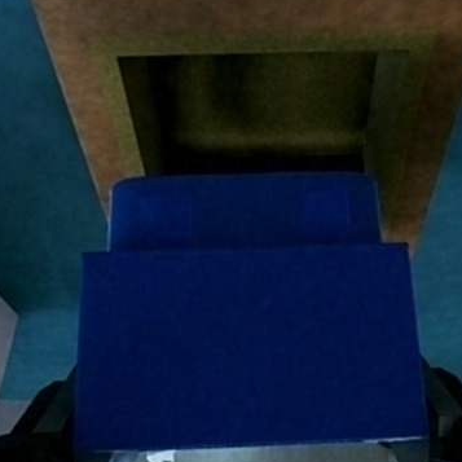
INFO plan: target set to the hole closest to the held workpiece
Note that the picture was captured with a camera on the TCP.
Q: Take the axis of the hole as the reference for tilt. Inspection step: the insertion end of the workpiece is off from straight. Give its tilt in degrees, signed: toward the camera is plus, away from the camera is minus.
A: 18.1°
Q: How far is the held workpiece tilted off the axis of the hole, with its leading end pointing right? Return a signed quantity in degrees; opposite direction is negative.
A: -1.2
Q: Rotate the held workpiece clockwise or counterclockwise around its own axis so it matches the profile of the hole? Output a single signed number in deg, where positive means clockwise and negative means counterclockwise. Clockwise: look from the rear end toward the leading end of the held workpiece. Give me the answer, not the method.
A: -1.5
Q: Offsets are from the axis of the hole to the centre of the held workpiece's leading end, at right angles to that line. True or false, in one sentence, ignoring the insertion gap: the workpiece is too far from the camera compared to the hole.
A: False, it is not too far from the camera.
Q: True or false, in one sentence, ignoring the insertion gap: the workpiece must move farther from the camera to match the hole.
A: True, it must move farther from the camera.
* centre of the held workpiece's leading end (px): (245, 221)
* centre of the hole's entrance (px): (265, 156)
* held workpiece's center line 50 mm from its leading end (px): (251, 427)
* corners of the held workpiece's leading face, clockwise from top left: (103, 176), (382, 168), (343, 252), (146, 258)
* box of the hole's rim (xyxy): [116, 49, 410, 234]
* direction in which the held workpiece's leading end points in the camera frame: [-0.04, -0.95, 0.30]
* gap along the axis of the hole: 23 mm
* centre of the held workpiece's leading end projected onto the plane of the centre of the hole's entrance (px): (244, 154)
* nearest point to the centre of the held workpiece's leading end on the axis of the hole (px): (266, 223)
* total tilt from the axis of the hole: 18.2°
